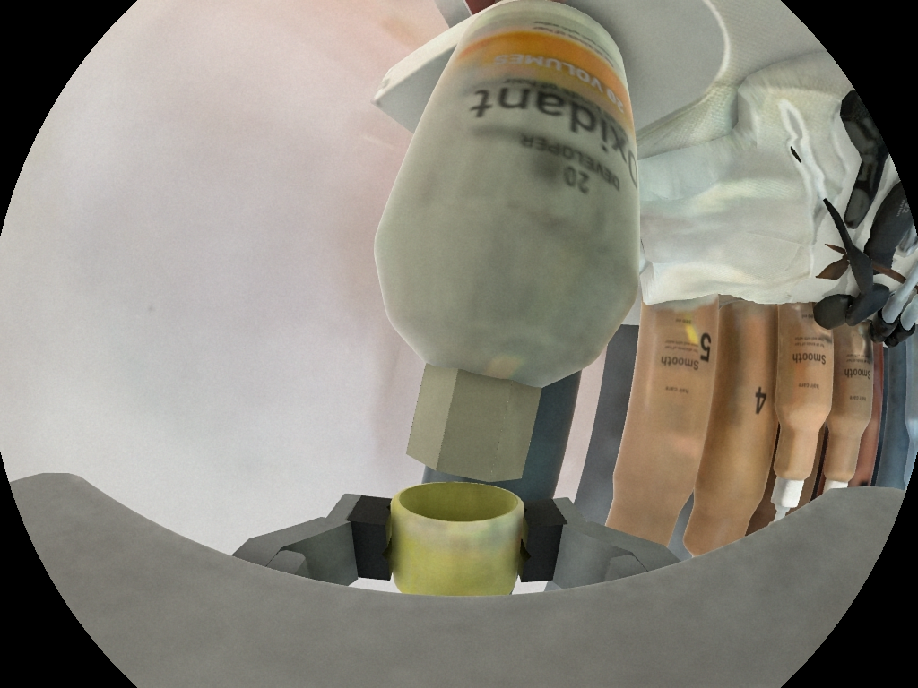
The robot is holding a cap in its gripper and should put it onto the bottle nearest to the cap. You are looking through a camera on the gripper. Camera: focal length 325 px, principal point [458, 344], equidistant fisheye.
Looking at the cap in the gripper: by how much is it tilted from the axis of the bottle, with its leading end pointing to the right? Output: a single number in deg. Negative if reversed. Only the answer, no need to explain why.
-10

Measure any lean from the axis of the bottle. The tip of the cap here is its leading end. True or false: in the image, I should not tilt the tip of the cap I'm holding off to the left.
True

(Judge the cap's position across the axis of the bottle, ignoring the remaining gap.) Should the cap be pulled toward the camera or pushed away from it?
pulled

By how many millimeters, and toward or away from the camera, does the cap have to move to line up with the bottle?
3.7 mm toward the camera.

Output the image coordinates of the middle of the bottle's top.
[464, 462]

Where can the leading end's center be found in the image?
[457, 498]

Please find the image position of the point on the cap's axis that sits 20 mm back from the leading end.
[455, 563]

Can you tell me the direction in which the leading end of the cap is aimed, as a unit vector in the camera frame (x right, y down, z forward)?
[0.03, -0.99, 0.13]

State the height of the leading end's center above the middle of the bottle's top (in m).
0.0109 m

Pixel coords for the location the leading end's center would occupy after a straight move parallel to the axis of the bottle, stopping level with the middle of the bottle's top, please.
[466, 459]
